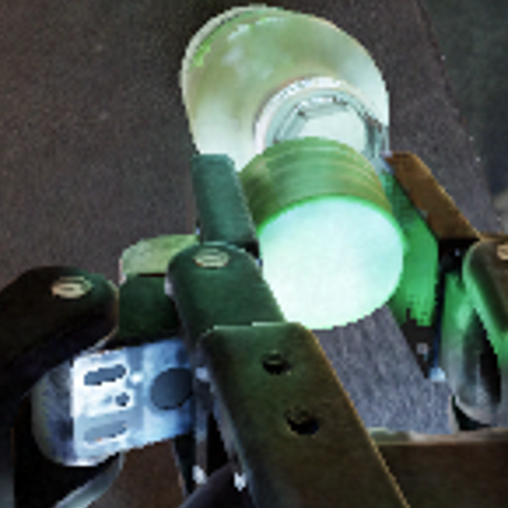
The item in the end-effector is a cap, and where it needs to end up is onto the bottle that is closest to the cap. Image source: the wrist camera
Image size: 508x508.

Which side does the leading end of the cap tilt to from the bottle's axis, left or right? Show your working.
Leading end at (303, 202)
10 mm back along its center line: (314, 236)
If it were straight, that would be at (312, 215)
The difference has a component of 3.4 px right
At about 6.36 px/mm, that's 3.4 / 6.36 = 0.5 mm
Its back end leans asin(0.5 / 10) = 3° that way, so its leading end points left
=> Left

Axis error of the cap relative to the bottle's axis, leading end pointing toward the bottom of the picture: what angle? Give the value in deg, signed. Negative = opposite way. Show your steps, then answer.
Leading end at (303, 202)
10 mm back along its center line: (314, 236)
If it were straight, that would be at (312, 215)
The difference has a component of 21.2 px toward the bottom of the picture
At about 6.15 px/mm, that's 21.2 / 6.15 = 3.4 mm
Its back end leans asin(3.4 / 10) = 20° that way, so its leading end points toward the top of the picture
=> -20

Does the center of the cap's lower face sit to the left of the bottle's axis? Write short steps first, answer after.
Leading end at (303, 202), bottle at (337, 160)
Gap along the axis ≈ 10.0 mm
Pushed straight on, it lands at (295, 189)
Its miss has a component of 41.9 px left
Scale that way ≈ 5.67 px/mm
Offset = 41.9 / 5.67 = 7.4 mm
=> Yes

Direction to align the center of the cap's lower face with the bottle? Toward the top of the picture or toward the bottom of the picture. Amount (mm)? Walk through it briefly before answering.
Leading end at (303, 202), bottle at (337, 160)
Gap along the axis ≈ 10.0 mm
Pushed straight on, it lands at (295, 189)
Its miss has a component of 29.8 px toward the bottom of the picture
Scale that way ≈ 5.52 px/mm
Offset = 29.8 / 5.52 = 5.4 mm
=> Up, 5.4 mm

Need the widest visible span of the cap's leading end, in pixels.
155 px

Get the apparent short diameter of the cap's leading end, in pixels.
127 px

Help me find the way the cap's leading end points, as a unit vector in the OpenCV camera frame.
[0.00, -0.46, 0.89]

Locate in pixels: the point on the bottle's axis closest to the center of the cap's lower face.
(348, 170)
